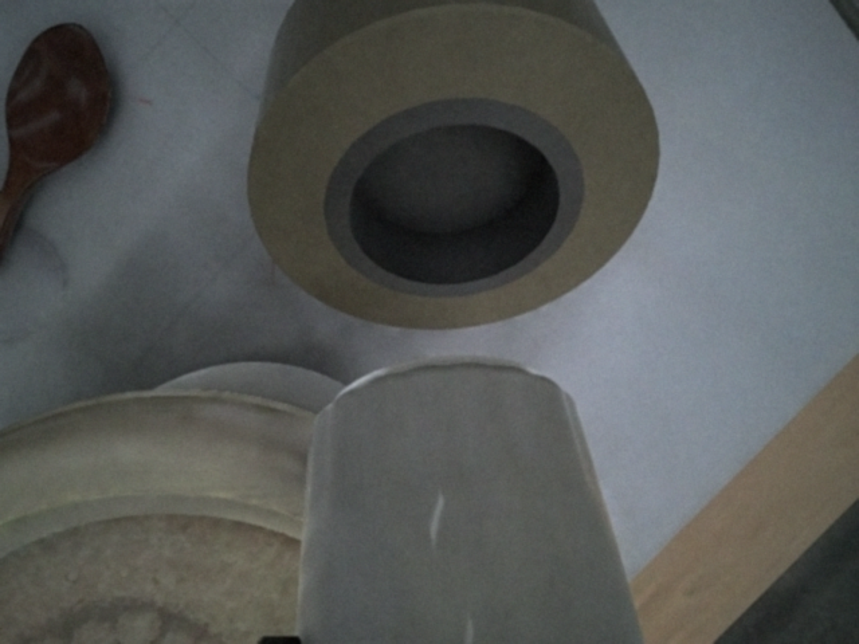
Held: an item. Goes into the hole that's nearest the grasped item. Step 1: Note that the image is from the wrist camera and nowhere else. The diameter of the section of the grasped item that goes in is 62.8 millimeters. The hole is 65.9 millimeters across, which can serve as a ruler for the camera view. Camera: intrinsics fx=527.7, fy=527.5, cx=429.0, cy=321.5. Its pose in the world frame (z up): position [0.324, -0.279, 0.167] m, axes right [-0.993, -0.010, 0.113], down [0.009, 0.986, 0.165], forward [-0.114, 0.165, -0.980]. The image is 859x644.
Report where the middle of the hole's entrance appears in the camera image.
[454, 217]
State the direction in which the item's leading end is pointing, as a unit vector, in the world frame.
[0.01, -0.70, -0.71]
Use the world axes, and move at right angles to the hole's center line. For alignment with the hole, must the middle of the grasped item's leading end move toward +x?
no
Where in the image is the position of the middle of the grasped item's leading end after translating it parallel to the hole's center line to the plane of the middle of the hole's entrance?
[423, 221]
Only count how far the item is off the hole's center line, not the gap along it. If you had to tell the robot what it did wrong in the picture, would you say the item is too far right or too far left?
I'd say it's too far left.
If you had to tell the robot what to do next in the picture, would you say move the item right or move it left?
I'd say move it right.
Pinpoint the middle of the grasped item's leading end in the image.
[442, 414]
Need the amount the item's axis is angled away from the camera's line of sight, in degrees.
65
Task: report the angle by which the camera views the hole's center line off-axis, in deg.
43
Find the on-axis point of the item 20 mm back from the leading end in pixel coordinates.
[451, 497]
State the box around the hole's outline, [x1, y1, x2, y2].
[348, 124, 559, 284]
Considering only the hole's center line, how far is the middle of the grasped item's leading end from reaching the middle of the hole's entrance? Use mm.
67.1 mm
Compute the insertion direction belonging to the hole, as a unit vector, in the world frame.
[0.00, -0.70, -0.72]
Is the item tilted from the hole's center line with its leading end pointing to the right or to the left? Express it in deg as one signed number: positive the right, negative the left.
0
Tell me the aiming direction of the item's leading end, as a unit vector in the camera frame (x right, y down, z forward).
[-0.08, -0.81, 0.58]
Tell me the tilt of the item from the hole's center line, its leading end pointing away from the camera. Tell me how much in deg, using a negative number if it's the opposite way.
0
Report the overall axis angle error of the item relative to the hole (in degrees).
1
